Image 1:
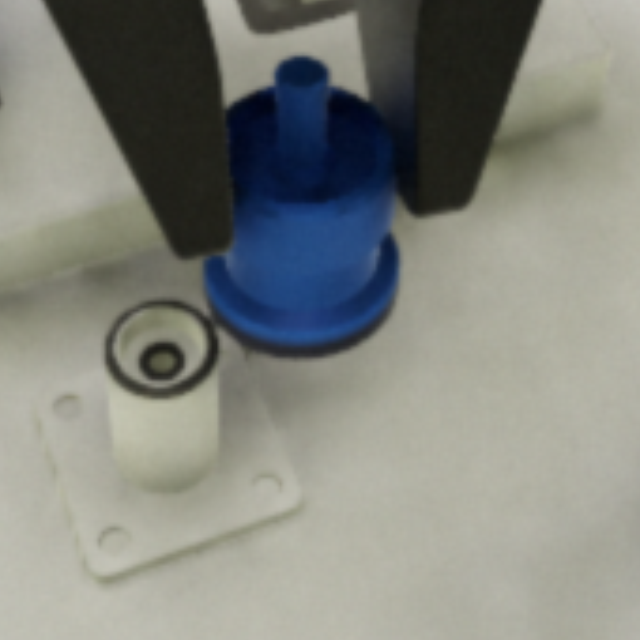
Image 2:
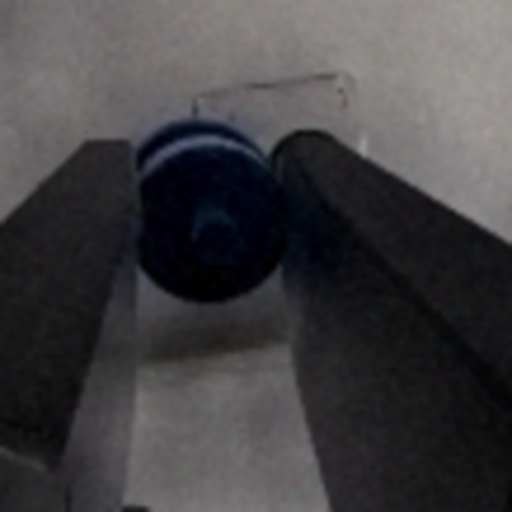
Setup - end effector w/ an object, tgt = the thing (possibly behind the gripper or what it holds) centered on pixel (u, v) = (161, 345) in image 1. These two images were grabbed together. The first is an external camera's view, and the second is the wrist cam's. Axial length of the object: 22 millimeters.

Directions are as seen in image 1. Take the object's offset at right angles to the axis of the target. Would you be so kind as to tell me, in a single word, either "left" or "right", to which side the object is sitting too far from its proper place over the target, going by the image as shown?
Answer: right
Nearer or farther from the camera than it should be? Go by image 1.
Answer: farther
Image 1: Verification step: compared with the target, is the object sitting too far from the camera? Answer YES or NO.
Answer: YES
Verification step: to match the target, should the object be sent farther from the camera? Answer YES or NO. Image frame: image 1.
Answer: NO
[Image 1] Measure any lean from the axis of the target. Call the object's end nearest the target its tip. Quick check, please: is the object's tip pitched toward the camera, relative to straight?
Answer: Yes
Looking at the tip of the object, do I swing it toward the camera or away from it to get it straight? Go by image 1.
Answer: Away
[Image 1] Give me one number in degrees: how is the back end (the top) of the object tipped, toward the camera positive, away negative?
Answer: -6°
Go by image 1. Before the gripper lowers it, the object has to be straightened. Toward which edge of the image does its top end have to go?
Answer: Right
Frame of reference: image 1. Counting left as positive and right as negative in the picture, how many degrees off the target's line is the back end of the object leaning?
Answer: 2°
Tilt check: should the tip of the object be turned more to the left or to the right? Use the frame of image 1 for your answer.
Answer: left
